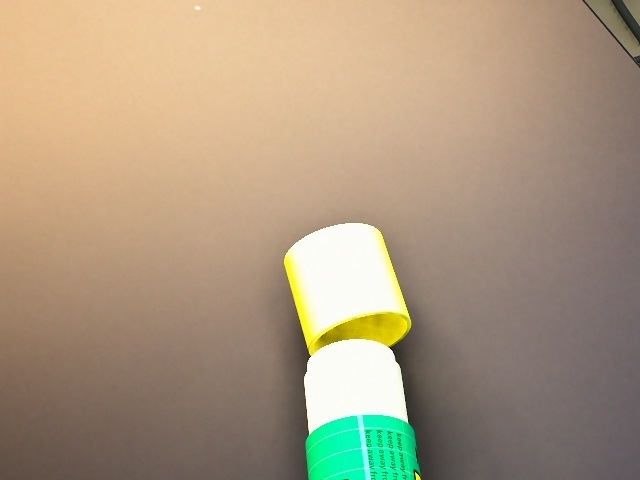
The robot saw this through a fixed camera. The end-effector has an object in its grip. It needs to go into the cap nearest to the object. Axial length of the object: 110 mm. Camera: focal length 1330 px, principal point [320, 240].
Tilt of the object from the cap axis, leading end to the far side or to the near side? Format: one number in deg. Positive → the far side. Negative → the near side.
8

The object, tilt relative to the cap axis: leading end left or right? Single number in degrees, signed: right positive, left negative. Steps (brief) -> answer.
Leading end at [350, 361]
30 mm back along its center line: [362, 458]
If it were straight, that would be at [380, 459]
The difference has a component of 17.1 px left
At about 3.73 px/mm, that's 17.1 / 3.73 = 4.6 mm
Its tail end leans asin(4.6 / 30) = 9° that way, so its leading end points right
Answer: 9

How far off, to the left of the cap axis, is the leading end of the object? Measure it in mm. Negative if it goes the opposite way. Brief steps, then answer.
Leading end at [350, 361], cap at [360, 338]
Gap along the axis ≈ 5.6 mm
Pushed straight in, it lands at [345, 343]
Its miss has a component of 15.7 px left
Scale that way ≈ 3.55 px/mm
Offset = 15.7 / 3.55 = 4.4 mm
Answer: 4.4

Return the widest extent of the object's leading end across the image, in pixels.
88

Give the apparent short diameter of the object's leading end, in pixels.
44

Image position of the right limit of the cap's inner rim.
[407, 323]

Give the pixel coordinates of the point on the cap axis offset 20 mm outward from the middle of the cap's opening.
[380, 402]

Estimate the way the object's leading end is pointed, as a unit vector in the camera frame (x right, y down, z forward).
[-0.09, -0.82, 0.57]
